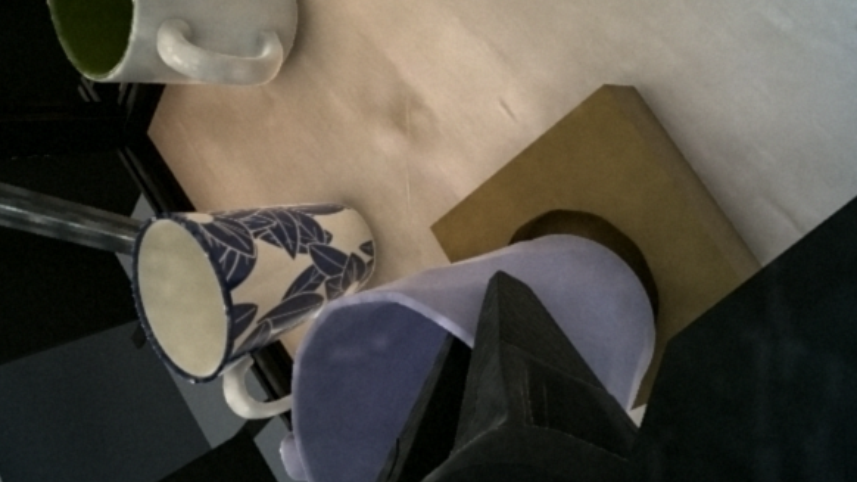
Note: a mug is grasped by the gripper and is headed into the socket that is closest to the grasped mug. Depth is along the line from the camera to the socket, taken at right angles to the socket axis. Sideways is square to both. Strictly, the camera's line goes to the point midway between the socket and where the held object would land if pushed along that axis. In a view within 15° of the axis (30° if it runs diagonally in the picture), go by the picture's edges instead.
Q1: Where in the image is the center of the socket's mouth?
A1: (573, 293)
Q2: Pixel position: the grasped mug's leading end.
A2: (573, 315)
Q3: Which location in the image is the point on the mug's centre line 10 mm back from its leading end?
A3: (563, 324)
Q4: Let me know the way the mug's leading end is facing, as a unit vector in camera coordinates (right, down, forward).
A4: [0.49, -0.12, 0.86]
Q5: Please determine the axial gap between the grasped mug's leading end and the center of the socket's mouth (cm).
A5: 0.52
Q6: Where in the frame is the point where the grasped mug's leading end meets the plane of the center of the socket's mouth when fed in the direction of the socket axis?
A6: (578, 310)
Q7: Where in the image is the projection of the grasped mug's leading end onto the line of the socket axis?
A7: (568, 297)
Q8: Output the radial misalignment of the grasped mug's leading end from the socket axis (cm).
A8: 0.77
